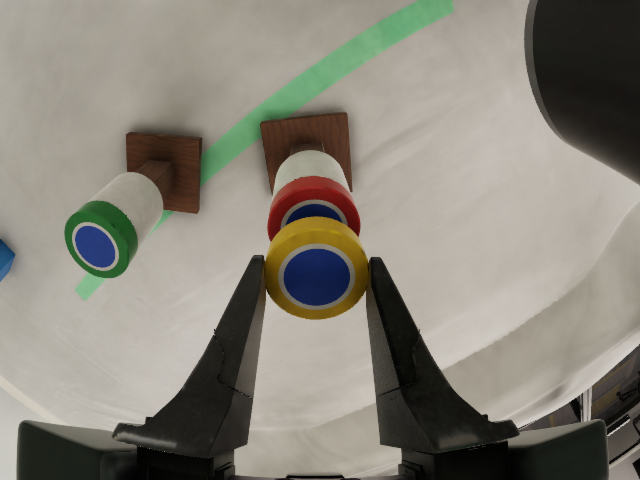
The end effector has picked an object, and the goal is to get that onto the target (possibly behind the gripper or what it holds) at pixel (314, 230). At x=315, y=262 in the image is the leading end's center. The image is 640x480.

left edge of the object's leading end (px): x=267, y=265
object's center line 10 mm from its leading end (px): x=316, y=274
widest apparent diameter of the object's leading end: 98 px
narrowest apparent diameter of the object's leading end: 86 px
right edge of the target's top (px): x=361, y=226
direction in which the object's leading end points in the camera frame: [-0.04, -0.41, 0.91]

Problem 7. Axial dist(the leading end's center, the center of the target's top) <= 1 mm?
no
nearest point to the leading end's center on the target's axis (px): x=315, y=246
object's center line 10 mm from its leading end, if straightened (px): x=317, y=277
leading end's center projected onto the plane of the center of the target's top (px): x=314, y=245

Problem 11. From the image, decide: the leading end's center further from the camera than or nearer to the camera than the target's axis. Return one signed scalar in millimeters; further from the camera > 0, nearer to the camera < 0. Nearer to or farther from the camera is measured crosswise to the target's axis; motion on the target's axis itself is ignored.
7.7

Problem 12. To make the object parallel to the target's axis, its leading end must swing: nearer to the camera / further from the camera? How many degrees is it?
7 degrees nearer

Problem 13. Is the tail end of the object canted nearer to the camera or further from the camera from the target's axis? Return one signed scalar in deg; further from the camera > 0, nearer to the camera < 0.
-7
